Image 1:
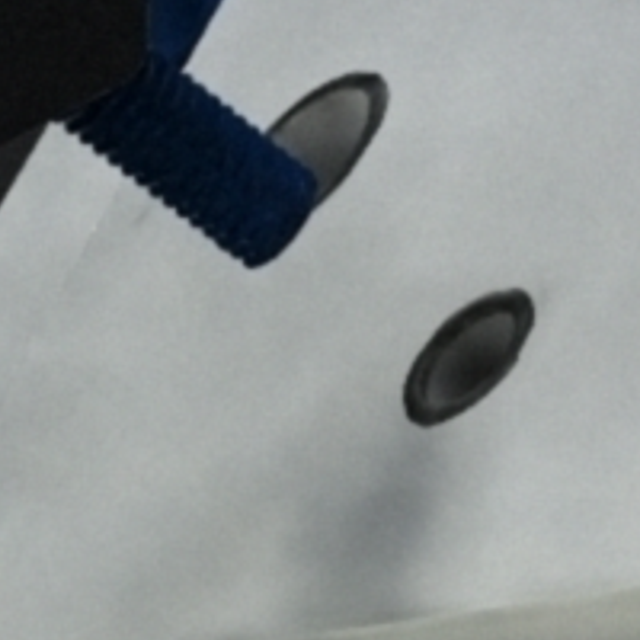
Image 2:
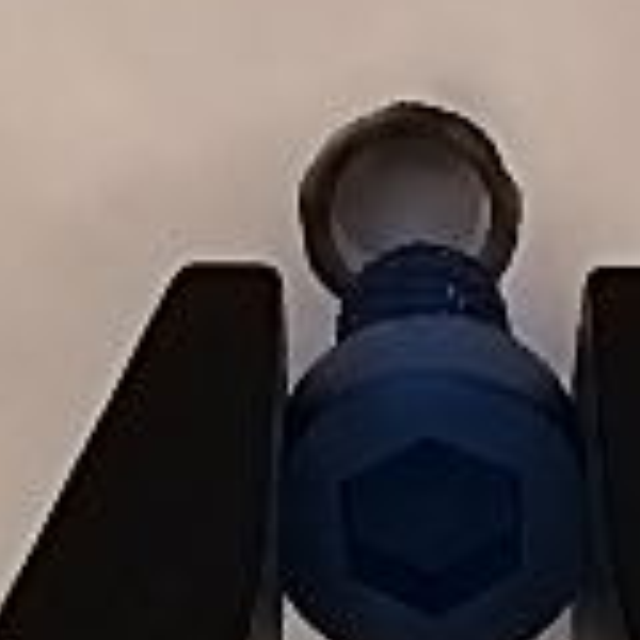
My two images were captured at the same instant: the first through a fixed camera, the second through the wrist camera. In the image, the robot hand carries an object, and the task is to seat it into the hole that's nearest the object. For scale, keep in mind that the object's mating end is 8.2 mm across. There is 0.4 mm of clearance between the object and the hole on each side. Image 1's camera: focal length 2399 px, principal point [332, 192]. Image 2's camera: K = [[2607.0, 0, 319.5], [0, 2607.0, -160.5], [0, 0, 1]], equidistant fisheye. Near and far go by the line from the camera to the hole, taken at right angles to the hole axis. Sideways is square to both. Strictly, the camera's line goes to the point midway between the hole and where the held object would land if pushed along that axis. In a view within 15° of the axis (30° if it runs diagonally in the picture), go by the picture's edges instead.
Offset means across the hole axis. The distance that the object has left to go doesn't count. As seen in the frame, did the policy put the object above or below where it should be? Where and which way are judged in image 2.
Below

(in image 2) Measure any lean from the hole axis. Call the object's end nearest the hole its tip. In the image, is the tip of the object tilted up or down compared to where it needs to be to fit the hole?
up
